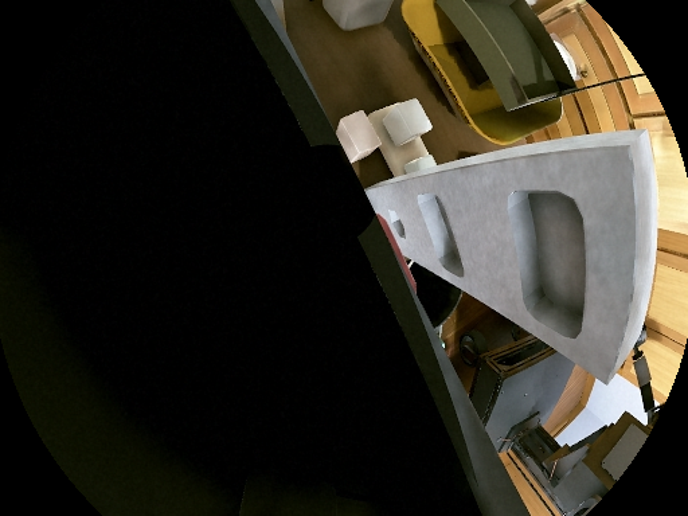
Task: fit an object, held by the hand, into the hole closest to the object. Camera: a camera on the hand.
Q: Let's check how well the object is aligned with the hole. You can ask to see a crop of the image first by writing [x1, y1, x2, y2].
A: [340, 120, 540, 320]
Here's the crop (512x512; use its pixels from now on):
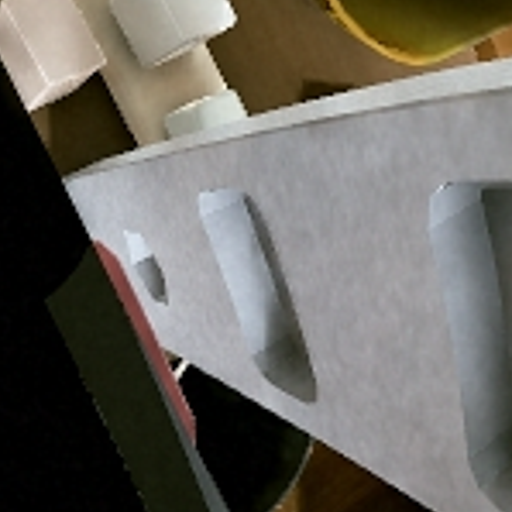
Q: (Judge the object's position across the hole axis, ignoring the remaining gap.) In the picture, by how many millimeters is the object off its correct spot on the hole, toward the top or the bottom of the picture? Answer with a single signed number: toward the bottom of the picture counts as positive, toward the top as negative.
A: -3.1 mm
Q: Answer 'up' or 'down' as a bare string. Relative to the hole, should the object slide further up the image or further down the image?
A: down
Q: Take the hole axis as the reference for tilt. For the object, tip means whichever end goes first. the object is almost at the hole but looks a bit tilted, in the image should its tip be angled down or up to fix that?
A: its tip should be angled down.
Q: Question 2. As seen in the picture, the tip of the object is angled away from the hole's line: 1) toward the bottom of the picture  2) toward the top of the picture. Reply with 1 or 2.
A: 2
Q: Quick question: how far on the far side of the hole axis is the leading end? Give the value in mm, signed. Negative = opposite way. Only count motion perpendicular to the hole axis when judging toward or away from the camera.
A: -10.6
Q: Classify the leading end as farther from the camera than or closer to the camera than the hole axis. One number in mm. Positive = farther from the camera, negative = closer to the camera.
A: -10.6
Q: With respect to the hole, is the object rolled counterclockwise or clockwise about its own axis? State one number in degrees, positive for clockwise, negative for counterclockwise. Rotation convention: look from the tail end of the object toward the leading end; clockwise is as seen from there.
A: -5
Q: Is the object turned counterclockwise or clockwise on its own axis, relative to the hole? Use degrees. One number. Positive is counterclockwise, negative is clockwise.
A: 5
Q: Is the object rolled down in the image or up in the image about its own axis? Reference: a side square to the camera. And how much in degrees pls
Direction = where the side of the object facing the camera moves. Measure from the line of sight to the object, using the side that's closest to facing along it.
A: Down, 14°
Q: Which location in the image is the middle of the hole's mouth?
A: (258, 296)
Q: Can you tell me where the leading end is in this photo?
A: (147, 336)
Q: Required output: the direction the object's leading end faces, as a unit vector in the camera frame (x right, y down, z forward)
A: [0.88, -0.47, 0.01]
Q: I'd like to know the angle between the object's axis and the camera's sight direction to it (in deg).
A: 78°
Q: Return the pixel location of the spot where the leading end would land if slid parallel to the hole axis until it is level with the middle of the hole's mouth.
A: (269, 273)
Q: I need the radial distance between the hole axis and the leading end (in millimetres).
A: 11.0 mm
